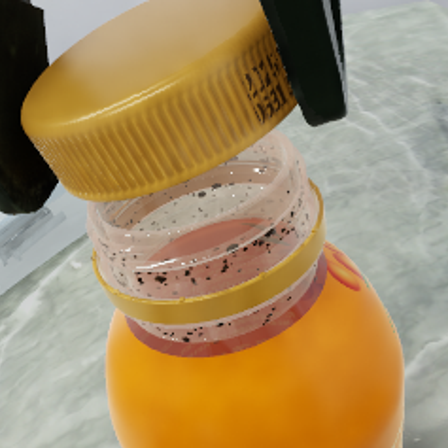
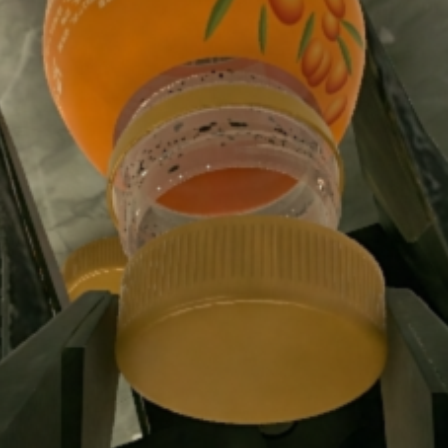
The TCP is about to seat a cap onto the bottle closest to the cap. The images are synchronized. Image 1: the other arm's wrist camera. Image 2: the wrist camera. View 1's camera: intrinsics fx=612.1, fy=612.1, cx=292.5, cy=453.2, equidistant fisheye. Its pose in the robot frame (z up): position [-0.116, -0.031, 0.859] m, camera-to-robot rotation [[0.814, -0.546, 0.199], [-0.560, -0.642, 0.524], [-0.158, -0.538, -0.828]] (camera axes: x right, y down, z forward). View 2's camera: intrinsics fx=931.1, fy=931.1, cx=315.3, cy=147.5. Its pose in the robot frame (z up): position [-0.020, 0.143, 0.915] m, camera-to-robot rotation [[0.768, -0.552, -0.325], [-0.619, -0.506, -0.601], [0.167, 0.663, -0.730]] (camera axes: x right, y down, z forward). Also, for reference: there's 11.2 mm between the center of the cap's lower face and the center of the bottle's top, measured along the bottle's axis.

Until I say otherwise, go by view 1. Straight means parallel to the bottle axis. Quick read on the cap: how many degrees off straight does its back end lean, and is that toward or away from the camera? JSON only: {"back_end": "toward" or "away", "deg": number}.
{"back_end": "toward", "deg": 4}
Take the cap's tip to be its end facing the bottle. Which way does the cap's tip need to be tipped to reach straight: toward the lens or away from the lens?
Toward the lens, by 4°.
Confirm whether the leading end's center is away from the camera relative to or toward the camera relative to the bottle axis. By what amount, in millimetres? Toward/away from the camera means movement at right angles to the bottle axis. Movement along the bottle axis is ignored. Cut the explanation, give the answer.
1.1 mm toward
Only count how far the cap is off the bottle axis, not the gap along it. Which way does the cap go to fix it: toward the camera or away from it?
Away from the camera, 1.1 mm.
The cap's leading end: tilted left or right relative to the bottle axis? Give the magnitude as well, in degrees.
10° right
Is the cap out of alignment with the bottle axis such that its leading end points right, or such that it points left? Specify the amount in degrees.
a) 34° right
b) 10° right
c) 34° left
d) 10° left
b
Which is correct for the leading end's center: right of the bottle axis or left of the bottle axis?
Right
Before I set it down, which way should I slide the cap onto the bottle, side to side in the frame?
Left
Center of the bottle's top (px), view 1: [187, 170]
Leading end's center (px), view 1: [179, 109]
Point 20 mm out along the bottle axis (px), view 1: [152, 58]
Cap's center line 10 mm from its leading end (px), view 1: [149, 55]
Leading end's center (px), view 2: [253, 292]
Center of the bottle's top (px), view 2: [234, 238]
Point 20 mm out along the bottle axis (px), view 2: [248, 338]
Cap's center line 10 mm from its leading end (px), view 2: [252, 350]
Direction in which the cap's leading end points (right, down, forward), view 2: [-0.03, -0.75, 0.66]
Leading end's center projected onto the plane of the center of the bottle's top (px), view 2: [245, 239]
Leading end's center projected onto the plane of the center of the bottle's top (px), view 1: [197, 170]
